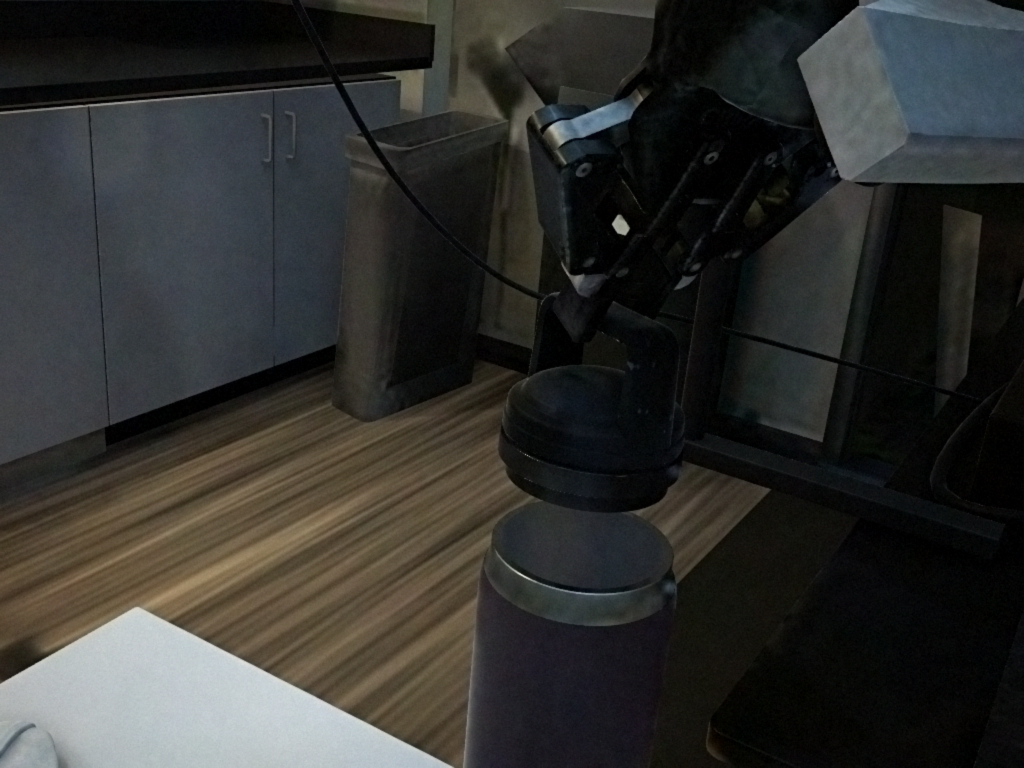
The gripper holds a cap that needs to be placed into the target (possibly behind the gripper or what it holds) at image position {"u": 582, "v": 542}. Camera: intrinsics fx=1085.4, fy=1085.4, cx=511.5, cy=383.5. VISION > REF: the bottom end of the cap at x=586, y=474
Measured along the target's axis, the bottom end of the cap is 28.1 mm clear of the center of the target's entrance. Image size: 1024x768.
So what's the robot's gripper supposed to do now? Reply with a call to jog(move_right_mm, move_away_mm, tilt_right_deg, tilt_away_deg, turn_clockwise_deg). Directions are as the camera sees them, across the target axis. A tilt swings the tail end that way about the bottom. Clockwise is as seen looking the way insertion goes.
jog(1.9, -8.7, -1, -2, 0)
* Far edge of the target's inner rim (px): x=587, y=504
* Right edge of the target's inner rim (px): x=665, y=553
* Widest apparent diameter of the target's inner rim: 164 px
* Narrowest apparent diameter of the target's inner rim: 83 px
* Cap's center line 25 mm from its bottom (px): x=594, y=420
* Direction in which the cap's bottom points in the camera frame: [-0.10, 0.93, 0.34]
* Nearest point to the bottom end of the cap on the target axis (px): x=589, y=484
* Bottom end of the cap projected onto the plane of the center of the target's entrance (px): x=579, y=532
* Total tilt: 2°
